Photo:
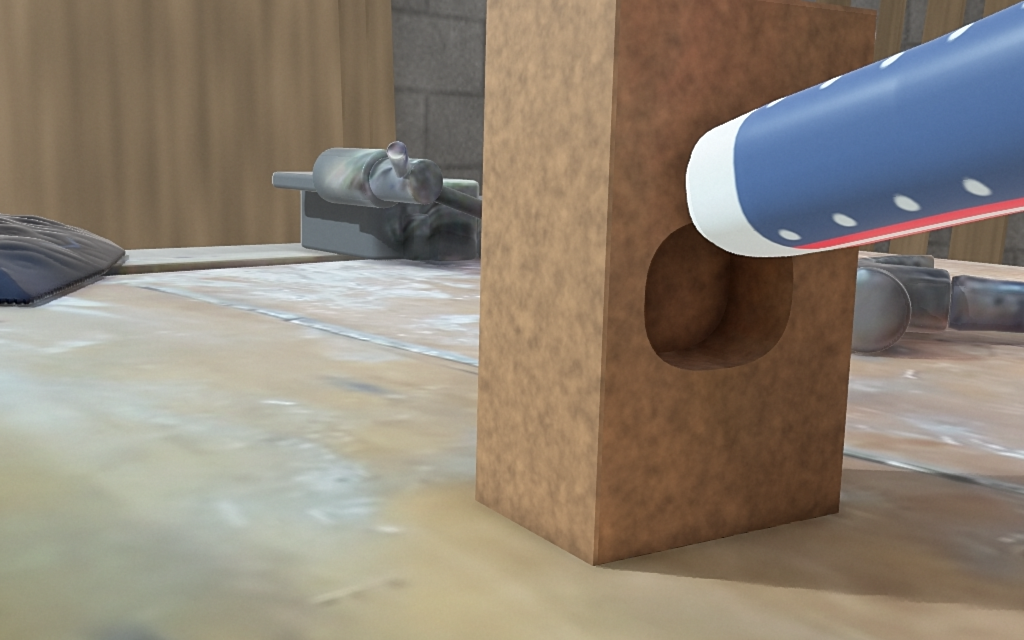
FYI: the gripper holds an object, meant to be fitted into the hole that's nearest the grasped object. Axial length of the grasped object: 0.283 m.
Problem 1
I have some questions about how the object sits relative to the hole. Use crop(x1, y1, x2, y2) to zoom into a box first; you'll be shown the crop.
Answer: crop(410, 0, 980, 570)
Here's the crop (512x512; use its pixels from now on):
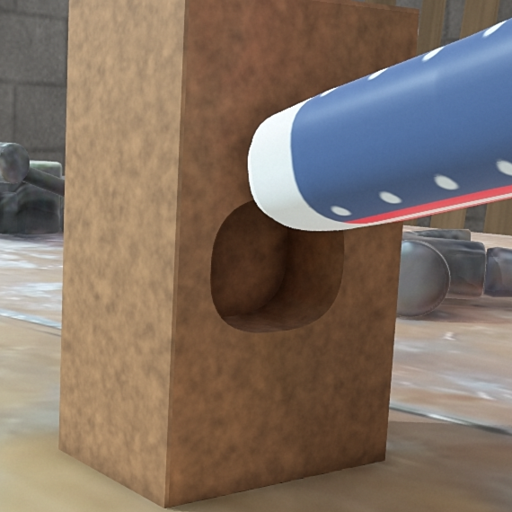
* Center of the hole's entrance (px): (280, 264)
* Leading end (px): (304, 175)
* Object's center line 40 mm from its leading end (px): (468, 126)
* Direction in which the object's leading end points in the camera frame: [-0.41, 0.08, 0.91]
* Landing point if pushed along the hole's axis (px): (268, 172)
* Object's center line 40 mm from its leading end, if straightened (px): (492, 189)
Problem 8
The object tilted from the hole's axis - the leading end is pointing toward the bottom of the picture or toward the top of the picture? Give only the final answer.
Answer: Down
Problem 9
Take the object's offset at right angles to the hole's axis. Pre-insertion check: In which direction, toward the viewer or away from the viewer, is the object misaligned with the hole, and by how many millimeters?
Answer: Toward the viewer, 6.5 mm
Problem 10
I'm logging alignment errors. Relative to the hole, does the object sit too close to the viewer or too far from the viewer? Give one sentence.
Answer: It sits too close to the viewer.
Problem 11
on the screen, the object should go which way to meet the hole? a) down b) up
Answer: a
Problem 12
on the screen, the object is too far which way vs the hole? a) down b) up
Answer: b
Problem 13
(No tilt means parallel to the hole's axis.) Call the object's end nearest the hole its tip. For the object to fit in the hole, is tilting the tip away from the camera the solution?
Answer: No
